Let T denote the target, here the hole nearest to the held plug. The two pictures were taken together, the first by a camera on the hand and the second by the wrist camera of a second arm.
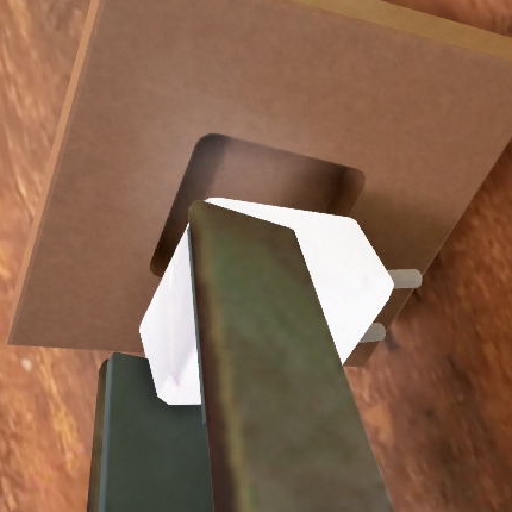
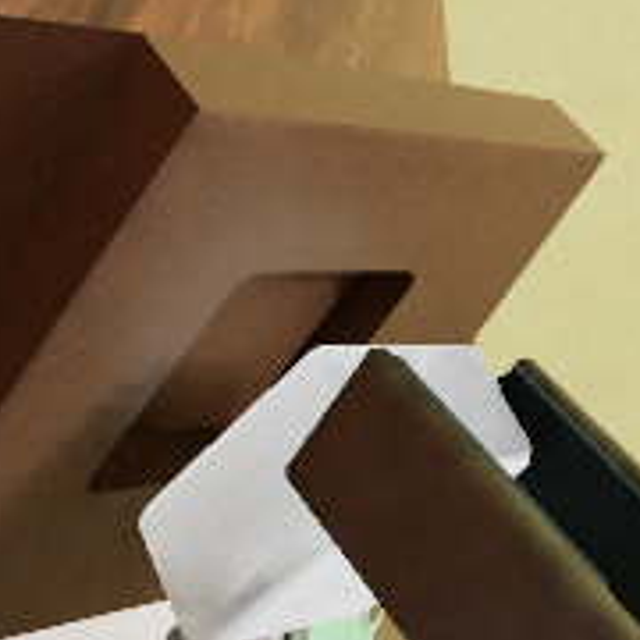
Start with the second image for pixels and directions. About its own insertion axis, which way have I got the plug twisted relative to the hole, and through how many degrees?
Clockwise, through 3 degrees.
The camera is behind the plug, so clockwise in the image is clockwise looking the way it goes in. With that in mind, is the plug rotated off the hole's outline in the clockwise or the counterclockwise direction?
It's rotated off in the clockwise direction.
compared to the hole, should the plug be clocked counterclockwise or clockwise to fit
counterclockwise
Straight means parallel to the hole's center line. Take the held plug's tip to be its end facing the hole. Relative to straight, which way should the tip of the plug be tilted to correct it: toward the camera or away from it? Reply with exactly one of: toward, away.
away
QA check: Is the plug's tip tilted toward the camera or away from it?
The tip is tilted 4° toward the camera.
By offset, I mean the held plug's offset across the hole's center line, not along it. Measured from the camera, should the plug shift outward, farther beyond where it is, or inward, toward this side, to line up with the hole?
Outward
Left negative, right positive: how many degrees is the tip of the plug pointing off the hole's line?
7°
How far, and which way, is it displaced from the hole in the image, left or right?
2.5 mm right
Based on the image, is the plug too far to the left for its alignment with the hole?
No
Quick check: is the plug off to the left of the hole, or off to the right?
It's off to the right.
